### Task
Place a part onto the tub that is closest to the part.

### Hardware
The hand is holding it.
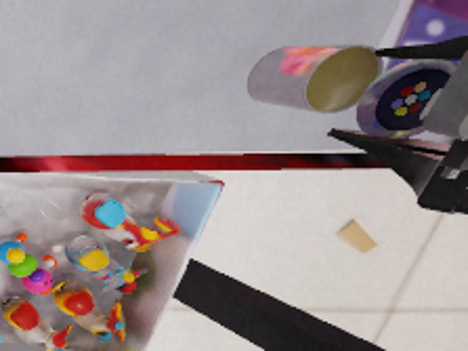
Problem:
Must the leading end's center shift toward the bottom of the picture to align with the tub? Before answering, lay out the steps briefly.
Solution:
Leading end at (403, 99), tub at (343, 80)
Gap along the axis ≈ 28.1 mm
Pushed straight on, it lands at (352, 94)
Its miss has a component of 14.7 px toward the bottom of the picture
Scale that way ≈ 1.8 px/mm
Offset = 14.7 / 1.8 = 8.2 mm
So: No
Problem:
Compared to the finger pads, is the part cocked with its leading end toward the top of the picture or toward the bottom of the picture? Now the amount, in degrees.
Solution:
Can't tell exactly from this view: probably between 21° up and 16° down. A closer look or another angle would help.
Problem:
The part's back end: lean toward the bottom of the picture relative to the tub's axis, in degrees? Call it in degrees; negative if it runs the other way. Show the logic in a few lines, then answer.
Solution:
Leading end at (403, 99)
10 mm back along its center line: (423, 101)
If it were straight, that would be at (423, 101)
The difference has a component of 0.0 px toward the bottom of the picture
At about 2.02 px/mm, that's 0.0 / 2.02 = 0.0 mm
Its back end leans asin(0.0 / 10) = 0° that way
So: 0
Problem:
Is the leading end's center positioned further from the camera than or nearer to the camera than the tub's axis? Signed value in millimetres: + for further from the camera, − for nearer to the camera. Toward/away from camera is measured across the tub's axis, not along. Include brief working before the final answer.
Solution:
Leading end at (403, 99), tub at (343, 80)
Gap along the axis ≈ 28.1 mm
Pushed straight on, it lands at (352, 94)
Its miss has a component of 16.9 px further from the camera
Scale that way ≈ 1.58 px/mm
Offset = 16.9 / 1.58 = 10.7 mm
So: +10.7
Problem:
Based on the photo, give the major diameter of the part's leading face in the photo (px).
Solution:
107 px
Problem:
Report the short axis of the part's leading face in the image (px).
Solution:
65 px
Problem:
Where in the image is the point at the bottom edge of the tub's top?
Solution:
(331, 102)
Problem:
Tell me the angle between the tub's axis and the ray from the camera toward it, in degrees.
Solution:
46°
